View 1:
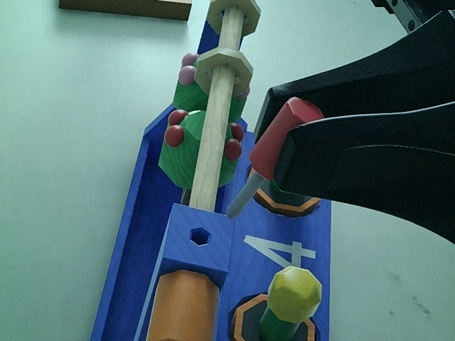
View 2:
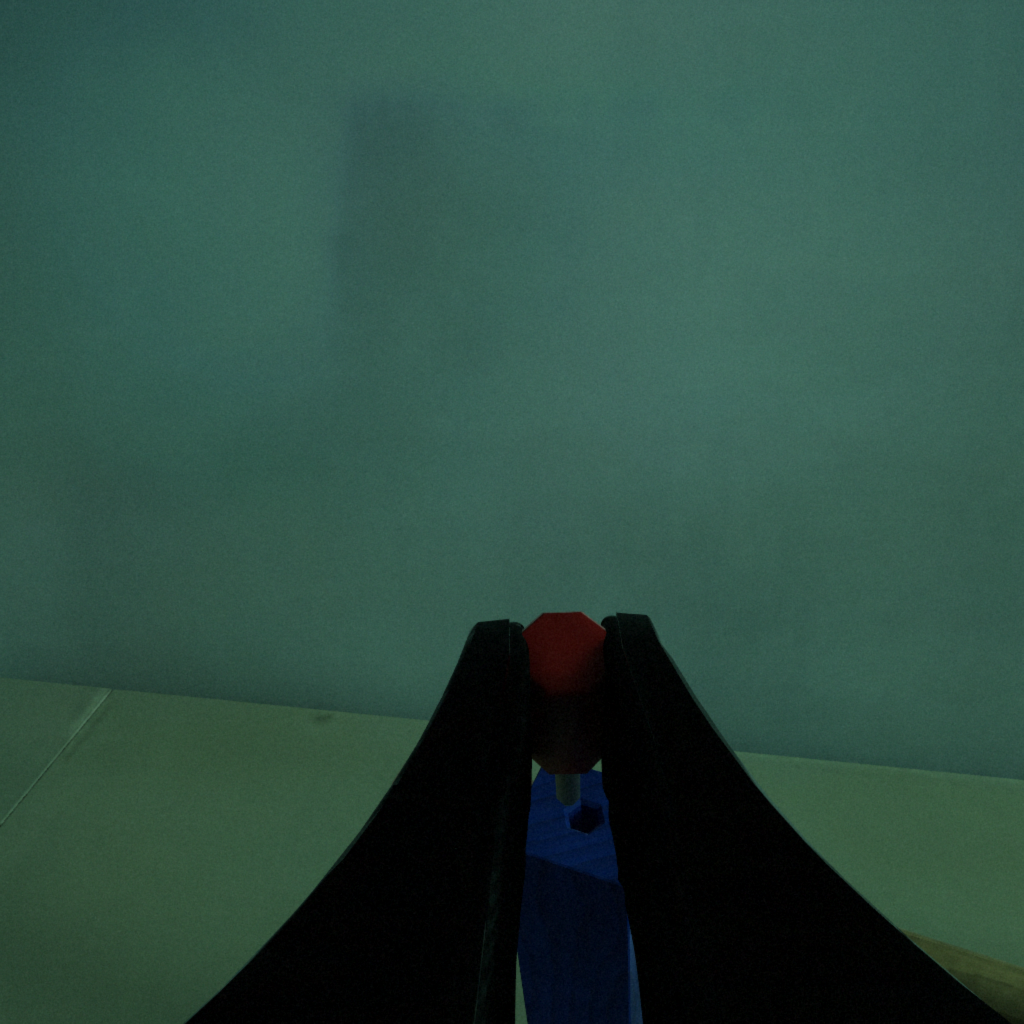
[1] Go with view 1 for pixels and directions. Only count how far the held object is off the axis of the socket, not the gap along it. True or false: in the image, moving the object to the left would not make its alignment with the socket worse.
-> True

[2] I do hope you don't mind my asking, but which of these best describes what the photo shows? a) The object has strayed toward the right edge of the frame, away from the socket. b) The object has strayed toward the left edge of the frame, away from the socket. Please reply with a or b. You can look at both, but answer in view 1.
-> a

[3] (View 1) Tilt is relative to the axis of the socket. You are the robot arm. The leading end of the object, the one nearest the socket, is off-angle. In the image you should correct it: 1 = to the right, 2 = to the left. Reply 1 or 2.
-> 1

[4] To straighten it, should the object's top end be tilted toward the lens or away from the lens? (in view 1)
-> Toward the lens, 9 degrees.
